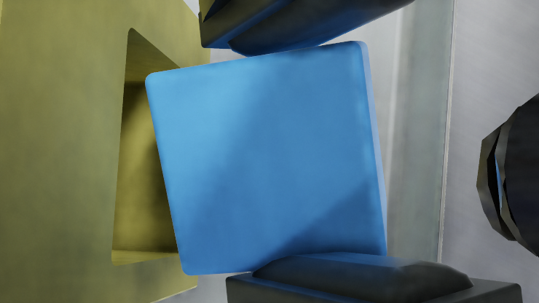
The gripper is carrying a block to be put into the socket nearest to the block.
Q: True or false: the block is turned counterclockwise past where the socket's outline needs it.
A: True
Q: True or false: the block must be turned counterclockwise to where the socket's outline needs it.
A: False
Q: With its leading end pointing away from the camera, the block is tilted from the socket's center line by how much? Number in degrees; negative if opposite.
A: 3.2
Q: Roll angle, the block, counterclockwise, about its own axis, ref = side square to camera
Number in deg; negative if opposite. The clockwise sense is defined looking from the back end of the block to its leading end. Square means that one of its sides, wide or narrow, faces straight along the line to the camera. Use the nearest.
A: 9.7
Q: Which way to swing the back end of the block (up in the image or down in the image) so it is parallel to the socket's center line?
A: Down
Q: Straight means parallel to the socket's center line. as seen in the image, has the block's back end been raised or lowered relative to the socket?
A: it's been raised.
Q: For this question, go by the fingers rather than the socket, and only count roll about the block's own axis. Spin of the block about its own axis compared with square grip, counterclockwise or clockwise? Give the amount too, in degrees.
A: 12.9° counterclockwise
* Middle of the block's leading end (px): [194, 159]
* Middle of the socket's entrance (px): [163, 156]
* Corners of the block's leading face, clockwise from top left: [139, 75], [206, 65], [233, 217], [180, 279]
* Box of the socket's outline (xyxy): [110, 24, 198, 266]
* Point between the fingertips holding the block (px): [260, 157]
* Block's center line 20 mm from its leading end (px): [288, 148]
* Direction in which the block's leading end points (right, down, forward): [-0.97, 0.11, 0.22]
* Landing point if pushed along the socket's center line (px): [163, 158]
